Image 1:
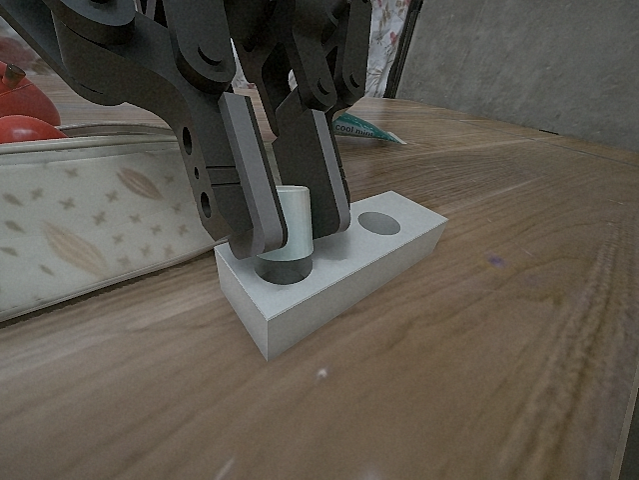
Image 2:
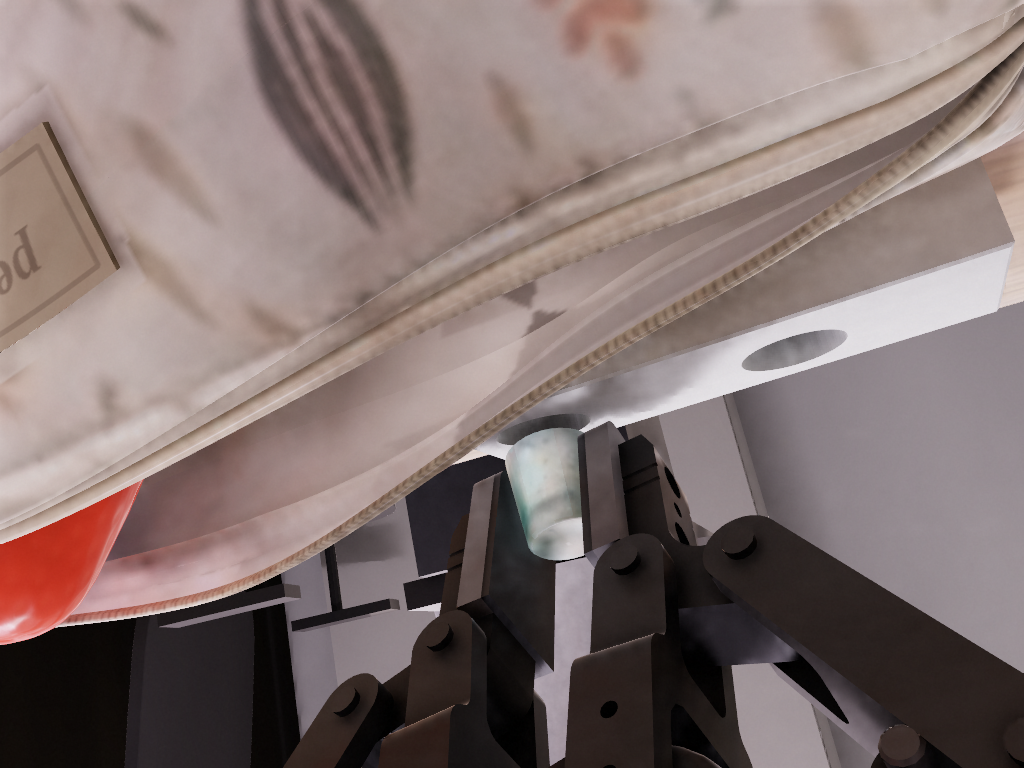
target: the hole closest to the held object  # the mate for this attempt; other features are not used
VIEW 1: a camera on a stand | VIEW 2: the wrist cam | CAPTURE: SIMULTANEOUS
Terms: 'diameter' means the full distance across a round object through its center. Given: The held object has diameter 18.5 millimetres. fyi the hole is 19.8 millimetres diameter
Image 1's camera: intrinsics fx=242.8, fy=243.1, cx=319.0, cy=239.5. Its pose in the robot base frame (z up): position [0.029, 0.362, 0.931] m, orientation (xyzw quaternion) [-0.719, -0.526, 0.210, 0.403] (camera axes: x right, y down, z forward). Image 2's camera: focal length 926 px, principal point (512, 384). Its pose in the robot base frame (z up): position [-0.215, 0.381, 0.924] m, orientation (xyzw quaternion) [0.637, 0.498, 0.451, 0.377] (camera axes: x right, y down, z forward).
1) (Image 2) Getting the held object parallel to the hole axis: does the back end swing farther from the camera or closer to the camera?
Farther
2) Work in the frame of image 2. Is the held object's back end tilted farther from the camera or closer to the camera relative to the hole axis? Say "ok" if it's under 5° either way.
Closer
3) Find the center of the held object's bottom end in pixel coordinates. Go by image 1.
(284, 250)
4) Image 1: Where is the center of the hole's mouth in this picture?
(283, 263)
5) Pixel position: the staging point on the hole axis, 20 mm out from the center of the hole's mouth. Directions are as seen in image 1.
(286, 211)
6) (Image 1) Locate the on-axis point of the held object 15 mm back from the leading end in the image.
(283, 204)
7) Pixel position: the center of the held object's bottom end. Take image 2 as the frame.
(549, 455)
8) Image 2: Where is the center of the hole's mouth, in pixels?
(543, 430)
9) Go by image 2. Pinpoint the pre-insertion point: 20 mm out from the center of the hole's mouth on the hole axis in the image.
(564, 524)
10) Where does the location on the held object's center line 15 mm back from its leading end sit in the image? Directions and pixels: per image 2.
(565, 518)
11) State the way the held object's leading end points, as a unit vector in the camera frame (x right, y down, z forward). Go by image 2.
[-0.17, -0.76, 0.62]
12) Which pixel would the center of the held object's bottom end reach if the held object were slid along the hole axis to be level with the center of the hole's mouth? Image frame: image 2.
(544, 429)
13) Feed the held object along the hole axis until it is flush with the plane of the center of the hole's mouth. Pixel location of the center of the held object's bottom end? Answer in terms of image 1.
(284, 263)
